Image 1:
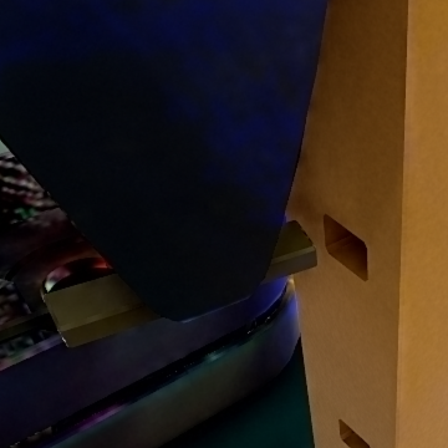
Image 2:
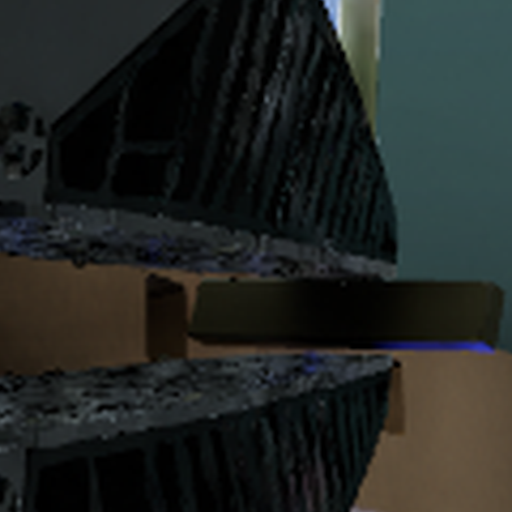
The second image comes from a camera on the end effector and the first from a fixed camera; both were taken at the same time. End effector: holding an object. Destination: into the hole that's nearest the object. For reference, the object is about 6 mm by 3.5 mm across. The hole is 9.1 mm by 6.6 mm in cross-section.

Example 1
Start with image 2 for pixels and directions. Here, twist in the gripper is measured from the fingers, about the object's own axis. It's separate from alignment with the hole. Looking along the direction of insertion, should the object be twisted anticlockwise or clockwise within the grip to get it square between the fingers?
anticlockwise

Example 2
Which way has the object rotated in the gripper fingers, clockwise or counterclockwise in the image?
Clockwise

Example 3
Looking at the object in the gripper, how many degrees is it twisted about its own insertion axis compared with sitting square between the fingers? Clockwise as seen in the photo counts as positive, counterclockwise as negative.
17°

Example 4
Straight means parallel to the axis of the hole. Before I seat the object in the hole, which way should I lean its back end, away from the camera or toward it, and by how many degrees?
Away from the camera, by 2 degrees.

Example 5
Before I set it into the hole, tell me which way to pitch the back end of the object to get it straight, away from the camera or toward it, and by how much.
Away from the camera by 2°

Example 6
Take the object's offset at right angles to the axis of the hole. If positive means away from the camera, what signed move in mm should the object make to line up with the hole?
+3.1 mm

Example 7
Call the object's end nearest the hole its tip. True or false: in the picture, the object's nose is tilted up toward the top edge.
True

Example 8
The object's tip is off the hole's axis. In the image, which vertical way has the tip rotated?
Up

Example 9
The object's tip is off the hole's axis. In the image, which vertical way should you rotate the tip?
Down

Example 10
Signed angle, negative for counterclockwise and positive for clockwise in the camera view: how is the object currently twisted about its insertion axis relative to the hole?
5°

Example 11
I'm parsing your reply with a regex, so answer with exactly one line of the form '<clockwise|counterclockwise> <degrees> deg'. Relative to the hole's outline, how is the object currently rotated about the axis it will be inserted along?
clockwise 5 deg
